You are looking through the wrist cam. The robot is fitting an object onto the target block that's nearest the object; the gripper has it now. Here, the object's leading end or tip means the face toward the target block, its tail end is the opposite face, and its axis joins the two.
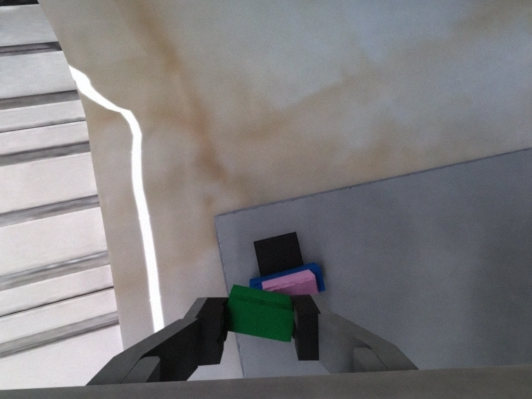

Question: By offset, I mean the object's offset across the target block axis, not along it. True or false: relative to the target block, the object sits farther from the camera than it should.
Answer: False
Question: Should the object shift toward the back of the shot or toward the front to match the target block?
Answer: Toward the back
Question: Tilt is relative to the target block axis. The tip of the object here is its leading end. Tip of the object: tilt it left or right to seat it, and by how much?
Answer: Left by 4°
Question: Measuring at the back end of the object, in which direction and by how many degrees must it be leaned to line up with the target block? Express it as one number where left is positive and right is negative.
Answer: -4°
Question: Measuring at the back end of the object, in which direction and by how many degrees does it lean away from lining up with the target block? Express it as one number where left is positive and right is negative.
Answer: +4°
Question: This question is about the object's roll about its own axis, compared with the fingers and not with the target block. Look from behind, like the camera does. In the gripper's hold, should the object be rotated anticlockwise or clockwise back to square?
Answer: It should be rotated anticlockwise by 12 degrees.
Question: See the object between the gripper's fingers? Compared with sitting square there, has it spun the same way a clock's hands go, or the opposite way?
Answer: It has spun the same way as a clock's hands, by 12°.
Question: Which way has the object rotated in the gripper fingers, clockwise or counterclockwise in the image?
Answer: Clockwise
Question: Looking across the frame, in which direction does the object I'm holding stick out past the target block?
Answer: To the left.
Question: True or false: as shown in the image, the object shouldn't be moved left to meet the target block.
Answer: True
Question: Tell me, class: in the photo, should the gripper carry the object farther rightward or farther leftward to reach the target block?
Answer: It should carry it farther rightward.
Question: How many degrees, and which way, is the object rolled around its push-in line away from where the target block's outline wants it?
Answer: 24° clockwise.
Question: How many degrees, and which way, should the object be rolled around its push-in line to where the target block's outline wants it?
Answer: 24° counterclockwise.
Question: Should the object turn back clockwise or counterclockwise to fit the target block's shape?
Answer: counterclockwise
